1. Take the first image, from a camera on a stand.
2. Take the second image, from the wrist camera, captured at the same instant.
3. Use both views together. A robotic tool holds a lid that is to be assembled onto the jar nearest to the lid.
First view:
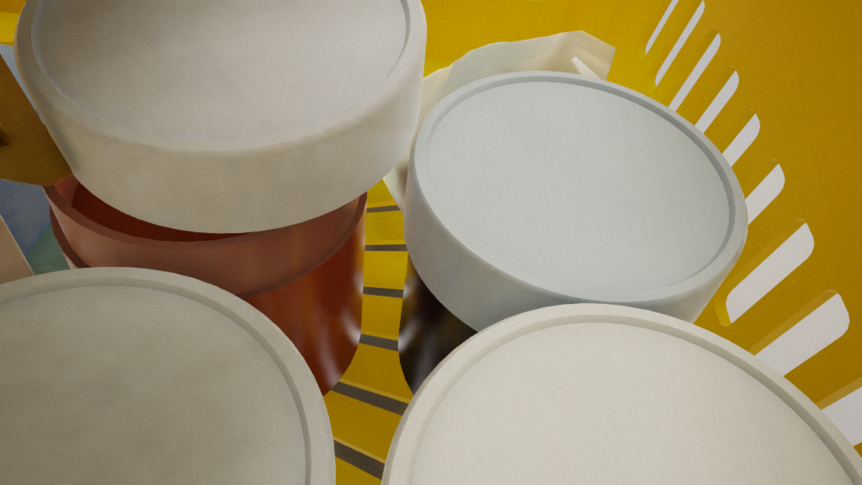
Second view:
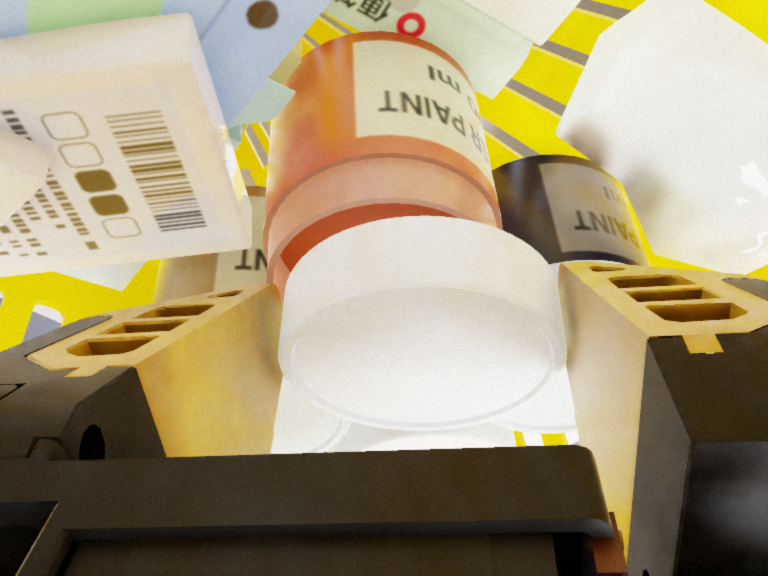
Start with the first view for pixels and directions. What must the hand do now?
Swing the lid's back end 2 deg to the right and 4 deg further from the camera, pivoting on its leading end. Shift the lid 6.5 mm to the left and 1.6 mm nearer to the camera. Then push it straight on.
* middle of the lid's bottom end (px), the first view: [244, 94]
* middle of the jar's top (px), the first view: [206, 132]
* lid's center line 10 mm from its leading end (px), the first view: [235, 41]
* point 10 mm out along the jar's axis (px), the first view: [196, 78]
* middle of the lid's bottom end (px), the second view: [420, 304]
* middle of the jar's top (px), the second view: [385, 283]
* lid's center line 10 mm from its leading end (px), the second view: [421, 346]
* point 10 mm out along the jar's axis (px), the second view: [388, 322]
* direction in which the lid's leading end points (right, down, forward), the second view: [0.02, -0.81, 0.59]
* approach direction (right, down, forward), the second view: [-0.05, -0.77, 0.64]
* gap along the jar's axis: 5.2 mm
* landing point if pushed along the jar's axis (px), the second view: [418, 284]
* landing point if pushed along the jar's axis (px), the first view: [248, 121]

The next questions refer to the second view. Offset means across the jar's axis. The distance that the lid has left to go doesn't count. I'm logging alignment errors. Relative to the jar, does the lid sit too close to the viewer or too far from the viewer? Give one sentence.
It sits too far from the viewer.

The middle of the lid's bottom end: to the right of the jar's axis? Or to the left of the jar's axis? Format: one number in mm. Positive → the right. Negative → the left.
6.6

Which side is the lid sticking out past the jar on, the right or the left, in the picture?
right
